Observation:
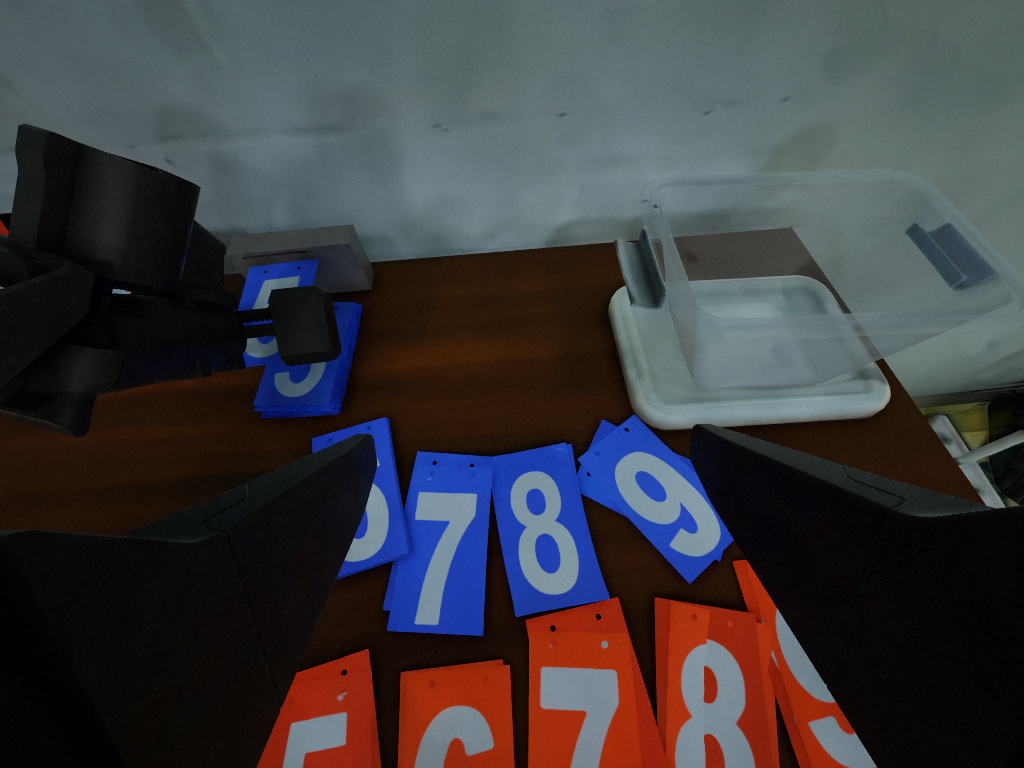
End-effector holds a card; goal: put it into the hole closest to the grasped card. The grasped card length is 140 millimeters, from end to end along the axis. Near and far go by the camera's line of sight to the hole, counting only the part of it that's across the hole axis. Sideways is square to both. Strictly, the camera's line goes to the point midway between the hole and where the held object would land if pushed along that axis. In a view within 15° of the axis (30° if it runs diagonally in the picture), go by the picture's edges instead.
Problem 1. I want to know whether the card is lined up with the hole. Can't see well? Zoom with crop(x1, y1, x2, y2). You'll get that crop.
crop(150, 210, 340, 400)
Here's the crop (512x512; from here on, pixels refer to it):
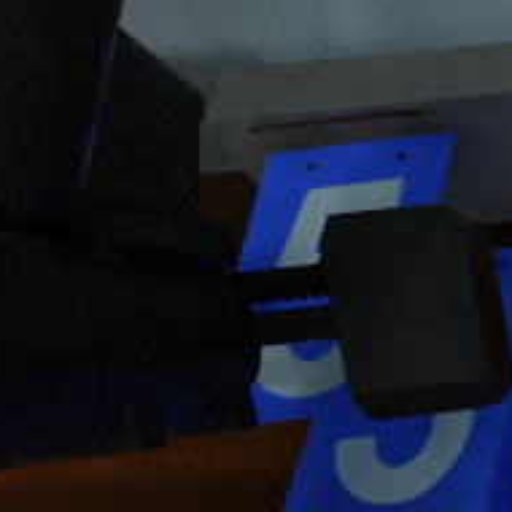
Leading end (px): (360, 141)
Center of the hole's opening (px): (341, 119)
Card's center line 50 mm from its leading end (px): (342, 230)
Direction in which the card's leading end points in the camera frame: [-0.14, -0.86, 0.50]
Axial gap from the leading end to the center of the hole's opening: 12 mm
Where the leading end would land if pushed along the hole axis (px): (366, 122)
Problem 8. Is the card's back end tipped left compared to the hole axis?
No
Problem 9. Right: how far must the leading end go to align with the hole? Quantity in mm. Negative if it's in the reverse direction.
-9
